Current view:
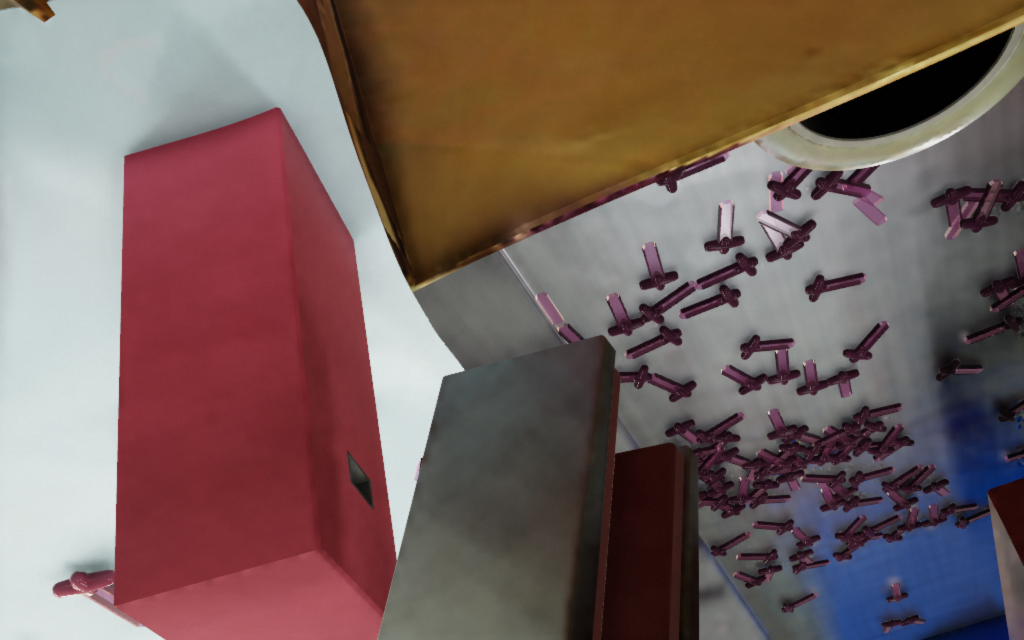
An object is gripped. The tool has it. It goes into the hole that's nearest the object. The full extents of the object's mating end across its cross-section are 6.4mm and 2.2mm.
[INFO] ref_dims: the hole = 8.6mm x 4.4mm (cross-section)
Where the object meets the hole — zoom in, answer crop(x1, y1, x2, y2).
crop(330, 430, 450, 550)
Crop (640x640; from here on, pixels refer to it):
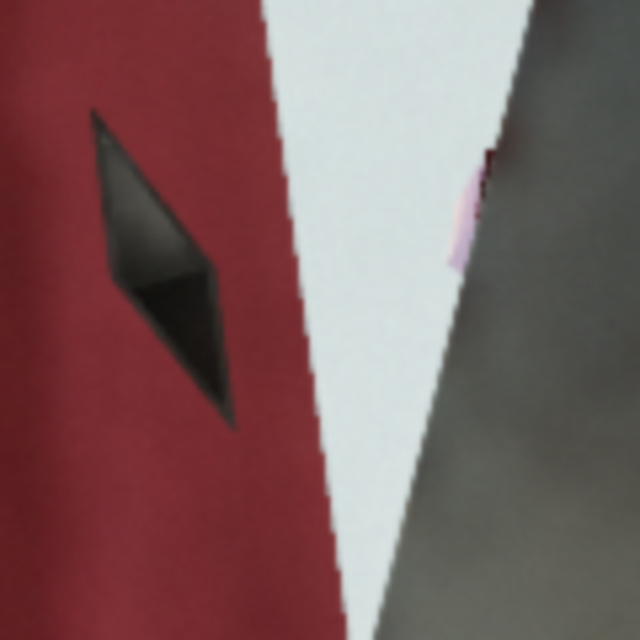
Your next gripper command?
Swing the object's tail end 20.4 degrees further from the camera, pivoting on its leading end. Turn it 11.4 degrees anticlockwise, as seen from its tail end. Move the object 2.1 mm toward the top of the picture. Then slide it straight in.
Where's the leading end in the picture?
(483, 262)
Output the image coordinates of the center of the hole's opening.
(164, 272)
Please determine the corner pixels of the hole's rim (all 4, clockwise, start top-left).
(103, 135), (206, 268), (224, 406), (120, 276)
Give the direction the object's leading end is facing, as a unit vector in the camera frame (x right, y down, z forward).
[-0.86, 0.28, 0.42]
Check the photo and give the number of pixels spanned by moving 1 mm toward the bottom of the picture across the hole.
36.5
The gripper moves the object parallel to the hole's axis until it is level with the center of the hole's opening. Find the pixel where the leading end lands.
(184, 347)
